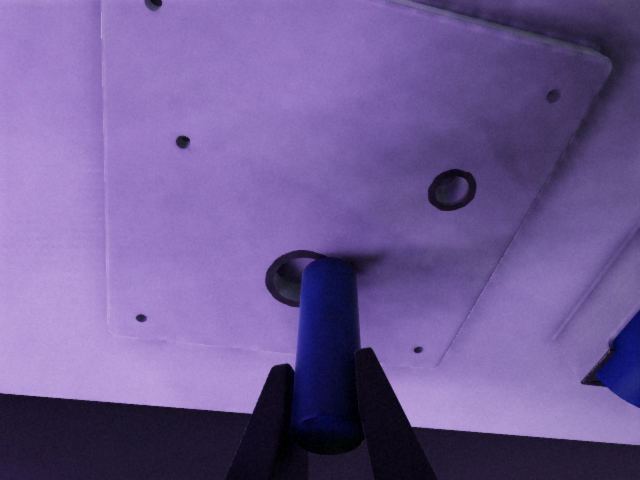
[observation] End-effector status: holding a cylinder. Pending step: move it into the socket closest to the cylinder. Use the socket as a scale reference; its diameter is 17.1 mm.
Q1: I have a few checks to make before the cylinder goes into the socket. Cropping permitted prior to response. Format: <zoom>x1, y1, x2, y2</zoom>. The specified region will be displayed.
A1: <zoom>180, 220, 440, 480</zoom>
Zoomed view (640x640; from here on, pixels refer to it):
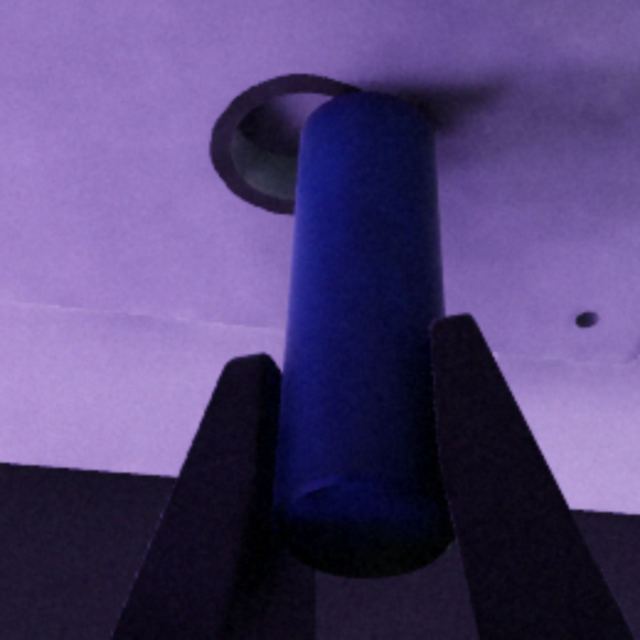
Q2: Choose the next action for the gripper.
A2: Tilt the cylinder's tail end 5.2° right, pivoting on its leading end. Shift the cylinder 7.7 mm left and 2.0 mm to the far side. Then push it straight in.
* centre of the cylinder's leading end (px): (367, 140)
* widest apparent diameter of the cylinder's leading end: 135 px
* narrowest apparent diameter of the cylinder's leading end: 100 px
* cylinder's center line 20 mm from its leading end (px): (365, 269)
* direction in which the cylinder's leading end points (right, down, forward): [0.03, -0.61, 0.79]
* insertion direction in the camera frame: [-0.07, -0.60, 0.80]
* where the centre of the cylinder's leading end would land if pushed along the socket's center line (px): (366, 130)
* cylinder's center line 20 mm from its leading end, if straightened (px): (383, 268)
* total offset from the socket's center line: 8.0 mm
